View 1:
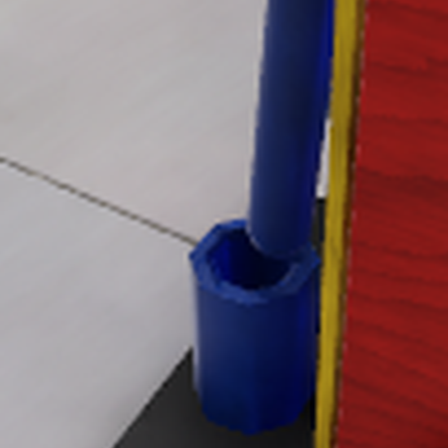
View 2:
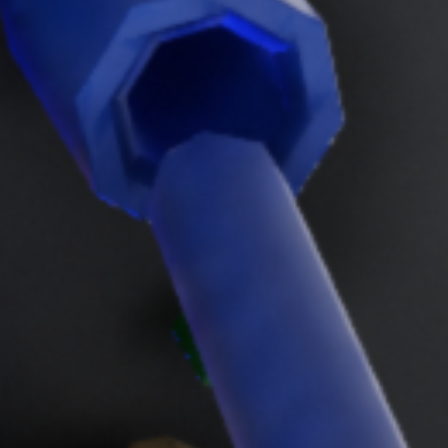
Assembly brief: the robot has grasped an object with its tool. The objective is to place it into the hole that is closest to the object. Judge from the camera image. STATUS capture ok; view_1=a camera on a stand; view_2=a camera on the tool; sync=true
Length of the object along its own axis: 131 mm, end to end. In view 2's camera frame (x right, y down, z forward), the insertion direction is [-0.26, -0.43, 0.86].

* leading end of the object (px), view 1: (278, 241)
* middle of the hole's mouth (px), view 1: (255, 256)
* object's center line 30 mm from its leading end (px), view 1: (296, 83)
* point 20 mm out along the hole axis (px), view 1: (254, 152)
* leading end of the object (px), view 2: (209, 178)
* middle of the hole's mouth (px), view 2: (211, 111)
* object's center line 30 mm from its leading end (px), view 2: (296, 390)
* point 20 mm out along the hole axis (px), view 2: (288, 221)
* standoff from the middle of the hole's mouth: 3.9 mm
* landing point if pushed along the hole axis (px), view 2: (195, 157)
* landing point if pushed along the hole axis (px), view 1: (277, 260)
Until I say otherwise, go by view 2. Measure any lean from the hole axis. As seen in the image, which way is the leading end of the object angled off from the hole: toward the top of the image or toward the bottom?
top
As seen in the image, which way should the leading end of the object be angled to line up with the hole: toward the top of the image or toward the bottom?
bottom
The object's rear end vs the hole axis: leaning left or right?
left
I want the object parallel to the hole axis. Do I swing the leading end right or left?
left
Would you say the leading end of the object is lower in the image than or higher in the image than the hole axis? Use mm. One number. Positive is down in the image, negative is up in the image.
3.2
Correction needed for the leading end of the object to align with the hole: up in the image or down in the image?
up
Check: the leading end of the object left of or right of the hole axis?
left
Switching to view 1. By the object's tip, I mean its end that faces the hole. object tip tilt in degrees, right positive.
-4
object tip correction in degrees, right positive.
4
